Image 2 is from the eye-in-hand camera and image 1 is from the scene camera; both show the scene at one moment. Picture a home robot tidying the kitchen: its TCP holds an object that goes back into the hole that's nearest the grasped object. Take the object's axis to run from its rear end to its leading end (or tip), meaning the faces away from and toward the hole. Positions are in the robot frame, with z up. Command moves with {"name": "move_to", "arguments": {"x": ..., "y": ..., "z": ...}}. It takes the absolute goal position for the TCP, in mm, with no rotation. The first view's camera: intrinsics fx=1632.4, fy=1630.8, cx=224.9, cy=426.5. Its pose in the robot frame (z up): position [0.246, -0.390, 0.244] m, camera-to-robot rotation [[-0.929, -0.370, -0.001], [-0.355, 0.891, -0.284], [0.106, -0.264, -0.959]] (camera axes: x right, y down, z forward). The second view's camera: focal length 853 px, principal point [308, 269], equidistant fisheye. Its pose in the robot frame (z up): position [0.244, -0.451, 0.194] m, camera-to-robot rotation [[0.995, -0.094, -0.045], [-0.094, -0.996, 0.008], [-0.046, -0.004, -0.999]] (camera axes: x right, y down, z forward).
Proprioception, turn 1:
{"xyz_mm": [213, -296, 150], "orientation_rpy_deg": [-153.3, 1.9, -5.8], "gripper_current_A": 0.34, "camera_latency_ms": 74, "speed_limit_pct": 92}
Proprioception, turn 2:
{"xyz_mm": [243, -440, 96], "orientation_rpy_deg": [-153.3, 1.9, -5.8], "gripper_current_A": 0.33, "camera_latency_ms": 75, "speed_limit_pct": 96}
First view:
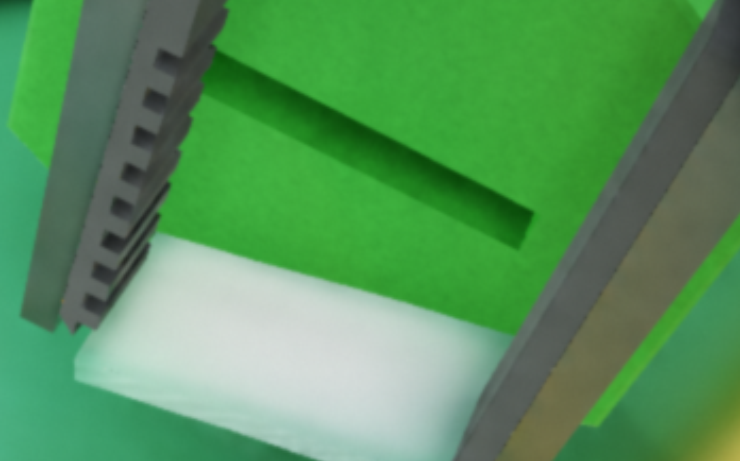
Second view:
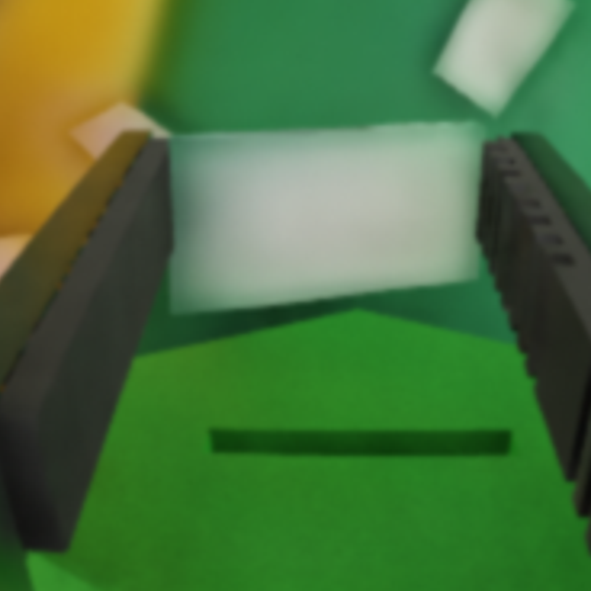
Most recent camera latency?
75 ms

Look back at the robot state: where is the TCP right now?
[243, -440, 96]

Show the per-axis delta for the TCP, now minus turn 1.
[30, -144, -54]
